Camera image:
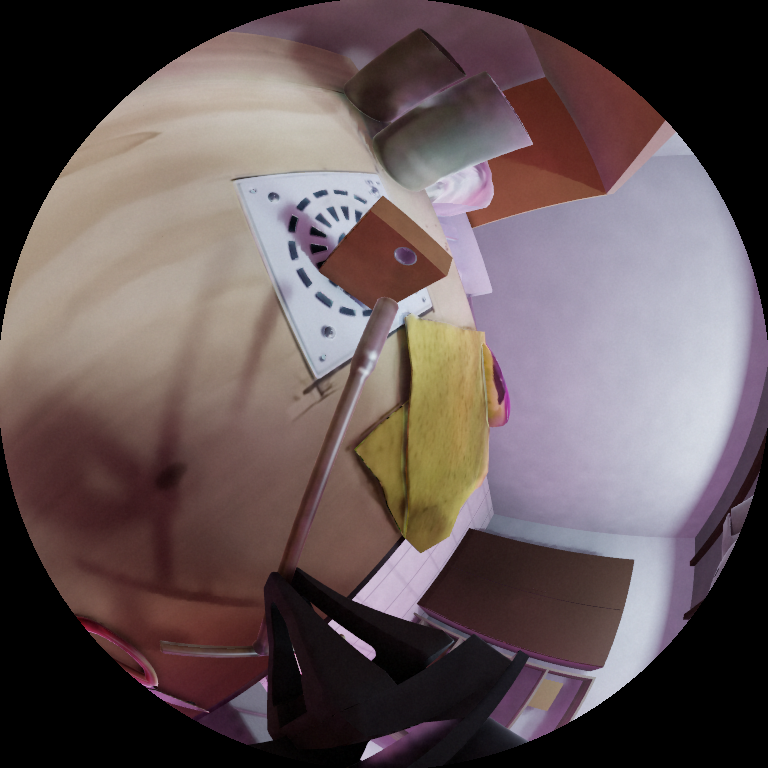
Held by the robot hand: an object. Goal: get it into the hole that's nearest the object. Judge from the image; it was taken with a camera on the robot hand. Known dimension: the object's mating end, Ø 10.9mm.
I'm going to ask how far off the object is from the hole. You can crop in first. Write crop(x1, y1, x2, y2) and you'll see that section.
crop(310, 180, 490, 360)
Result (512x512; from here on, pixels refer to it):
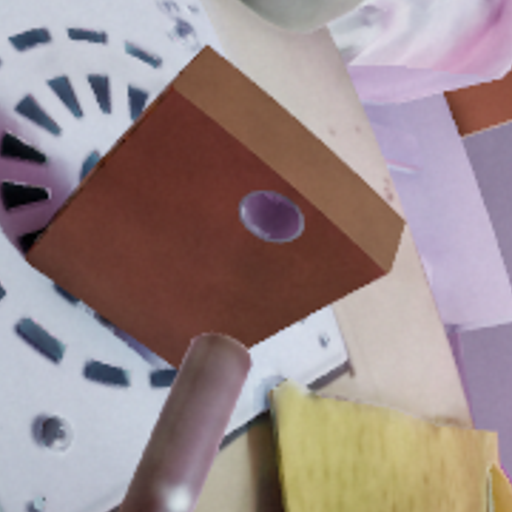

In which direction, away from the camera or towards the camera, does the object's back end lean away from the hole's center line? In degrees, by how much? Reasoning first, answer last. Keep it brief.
If it were straight, the object would be seen about 53° from end-on
It's seen about 62° from end-on
Its back end leans 62 - 53 = 9° away from the camera, so its leading end points towards the camera
Answer: Away, 9°

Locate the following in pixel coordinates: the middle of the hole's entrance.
(271, 217)

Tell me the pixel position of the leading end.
(223, 348)

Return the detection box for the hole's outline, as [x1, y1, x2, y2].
[242, 193, 299, 239]

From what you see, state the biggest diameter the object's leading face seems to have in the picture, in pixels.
65 px

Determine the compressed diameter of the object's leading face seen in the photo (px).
30 px

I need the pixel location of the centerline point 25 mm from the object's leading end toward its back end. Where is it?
(169, 478)

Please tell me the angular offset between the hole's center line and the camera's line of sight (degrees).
43°

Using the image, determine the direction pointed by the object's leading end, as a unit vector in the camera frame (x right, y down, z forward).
[0.35, -0.92, 0.19]

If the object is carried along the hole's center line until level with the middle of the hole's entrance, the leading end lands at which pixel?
(281, 223)

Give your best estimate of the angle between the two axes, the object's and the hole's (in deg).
9°
